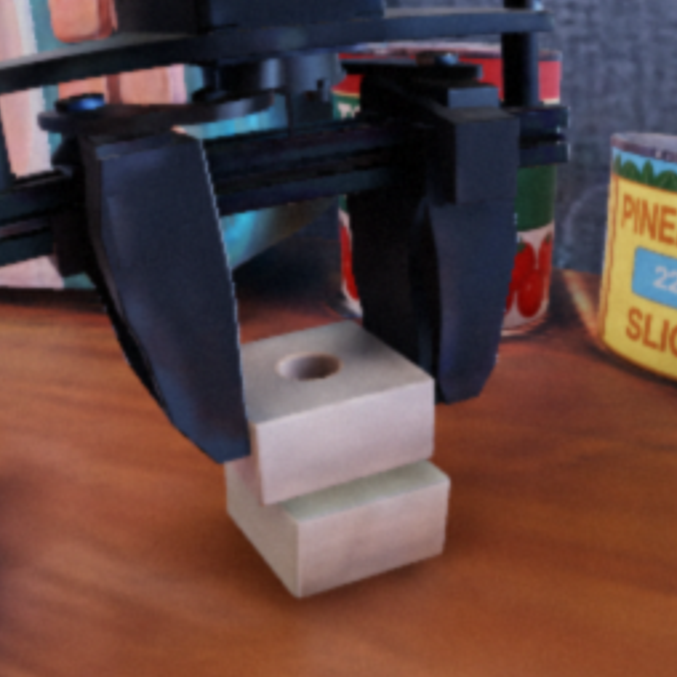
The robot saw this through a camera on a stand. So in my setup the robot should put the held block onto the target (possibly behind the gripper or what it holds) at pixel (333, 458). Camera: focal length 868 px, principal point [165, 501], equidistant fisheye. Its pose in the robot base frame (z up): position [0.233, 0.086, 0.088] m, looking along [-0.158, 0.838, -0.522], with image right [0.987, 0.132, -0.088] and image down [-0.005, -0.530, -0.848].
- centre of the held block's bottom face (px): [313, 442]
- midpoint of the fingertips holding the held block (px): [304, 408]
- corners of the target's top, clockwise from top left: [220, 440], [363, 406], [454, 478], [294, 523]
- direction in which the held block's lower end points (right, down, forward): [0.14, 0.83, 0.54]
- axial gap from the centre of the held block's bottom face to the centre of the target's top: 2 mm
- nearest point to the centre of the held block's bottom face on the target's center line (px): [333, 447]
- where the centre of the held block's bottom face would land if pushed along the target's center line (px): [313, 453]
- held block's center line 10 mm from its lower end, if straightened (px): [312, 389]
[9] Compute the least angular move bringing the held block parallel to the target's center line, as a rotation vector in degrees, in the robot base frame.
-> [-2, 3, 0]
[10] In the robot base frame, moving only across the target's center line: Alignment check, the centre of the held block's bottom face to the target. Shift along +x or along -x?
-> +x
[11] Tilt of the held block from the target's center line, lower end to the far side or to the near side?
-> far side
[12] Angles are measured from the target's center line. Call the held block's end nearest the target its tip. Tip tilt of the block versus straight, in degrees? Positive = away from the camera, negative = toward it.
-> +1.8°
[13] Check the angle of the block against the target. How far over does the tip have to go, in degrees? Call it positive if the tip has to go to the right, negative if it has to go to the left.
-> -2.6°
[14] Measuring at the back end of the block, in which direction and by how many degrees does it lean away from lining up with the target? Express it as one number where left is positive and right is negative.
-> +2.6°
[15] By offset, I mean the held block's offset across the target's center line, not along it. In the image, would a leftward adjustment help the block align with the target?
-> No
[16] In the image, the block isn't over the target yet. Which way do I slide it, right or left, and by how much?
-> Right, 3 mm
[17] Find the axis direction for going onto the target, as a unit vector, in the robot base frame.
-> [0.00, 0.00, -1.00]
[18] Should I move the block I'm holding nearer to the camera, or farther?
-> I should move it nearer.
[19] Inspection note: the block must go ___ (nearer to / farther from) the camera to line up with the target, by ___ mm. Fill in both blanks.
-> Nearer to, 2 mm
